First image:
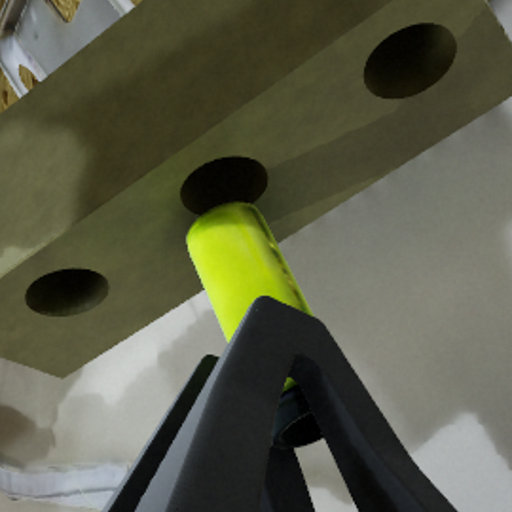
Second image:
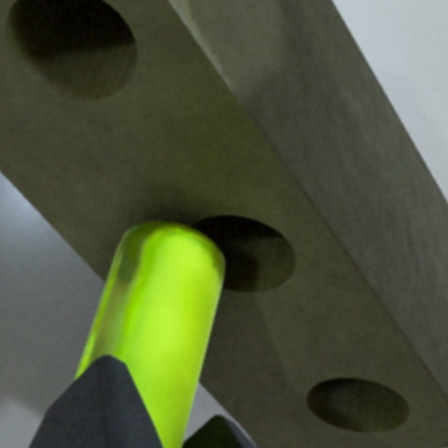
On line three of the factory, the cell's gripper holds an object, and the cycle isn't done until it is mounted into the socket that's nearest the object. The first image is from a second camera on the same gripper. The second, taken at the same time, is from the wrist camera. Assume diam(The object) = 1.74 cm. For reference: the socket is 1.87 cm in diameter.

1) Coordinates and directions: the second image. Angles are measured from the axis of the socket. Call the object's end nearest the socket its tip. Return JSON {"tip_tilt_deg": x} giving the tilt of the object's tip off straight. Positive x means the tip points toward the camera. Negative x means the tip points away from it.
{"tip_tilt_deg": 7.2}
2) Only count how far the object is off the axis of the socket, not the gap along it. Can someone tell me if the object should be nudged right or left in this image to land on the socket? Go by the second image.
It should be nudged right.
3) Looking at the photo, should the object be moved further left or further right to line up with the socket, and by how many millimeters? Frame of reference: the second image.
Further right, 9.9 mm
